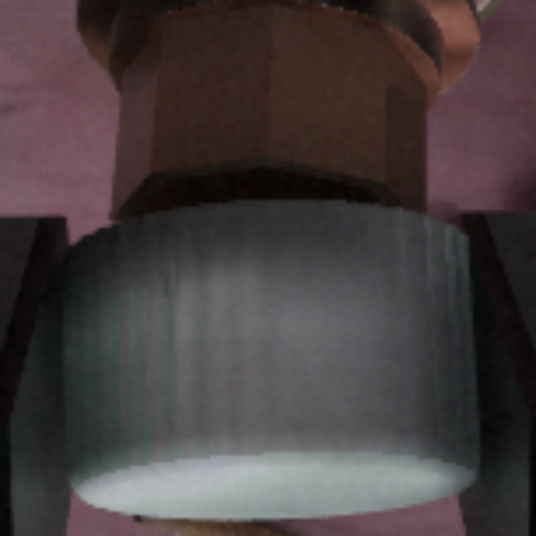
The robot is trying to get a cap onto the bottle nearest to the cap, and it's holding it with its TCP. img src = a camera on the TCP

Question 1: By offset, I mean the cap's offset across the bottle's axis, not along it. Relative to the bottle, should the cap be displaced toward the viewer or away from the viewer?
Away from the viewer
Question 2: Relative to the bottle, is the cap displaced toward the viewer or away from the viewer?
Toward the viewer
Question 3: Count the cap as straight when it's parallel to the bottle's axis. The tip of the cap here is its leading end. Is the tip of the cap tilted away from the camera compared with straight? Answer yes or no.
no
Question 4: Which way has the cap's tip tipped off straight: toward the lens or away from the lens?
Toward the lens, by 9°.
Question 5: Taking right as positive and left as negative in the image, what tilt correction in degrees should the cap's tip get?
5°
